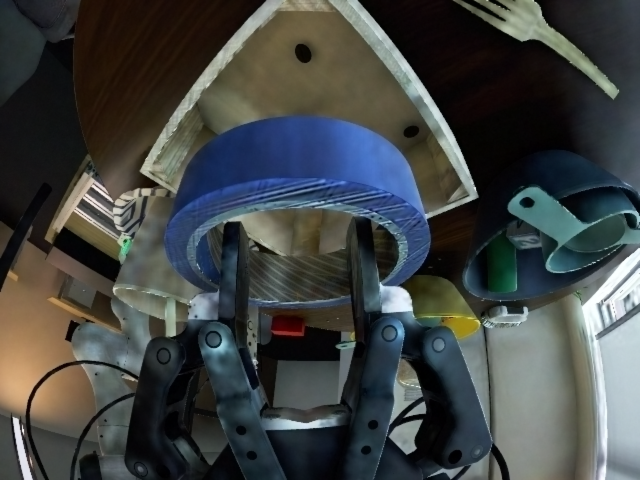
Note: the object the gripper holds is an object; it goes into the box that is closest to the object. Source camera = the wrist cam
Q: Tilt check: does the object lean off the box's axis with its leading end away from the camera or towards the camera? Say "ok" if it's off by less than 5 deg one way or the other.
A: ok
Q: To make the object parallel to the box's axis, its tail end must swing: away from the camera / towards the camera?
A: Towards
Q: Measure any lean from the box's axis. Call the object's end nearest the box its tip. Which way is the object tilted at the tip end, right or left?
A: Left
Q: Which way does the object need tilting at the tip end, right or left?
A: Right
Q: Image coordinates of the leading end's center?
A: (297, 214)
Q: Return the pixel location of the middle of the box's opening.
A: (303, 176)
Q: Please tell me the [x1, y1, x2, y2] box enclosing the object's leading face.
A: [180, 115, 413, 265]
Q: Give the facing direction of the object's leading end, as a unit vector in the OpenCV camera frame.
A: [-0.05, -0.86, 0.51]
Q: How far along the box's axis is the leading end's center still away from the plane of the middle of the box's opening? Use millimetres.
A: 25.1 mm
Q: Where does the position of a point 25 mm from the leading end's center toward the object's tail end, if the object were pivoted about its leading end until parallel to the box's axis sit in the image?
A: (290, 267)
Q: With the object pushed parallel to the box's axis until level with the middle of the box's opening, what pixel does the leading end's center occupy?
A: (303, 172)
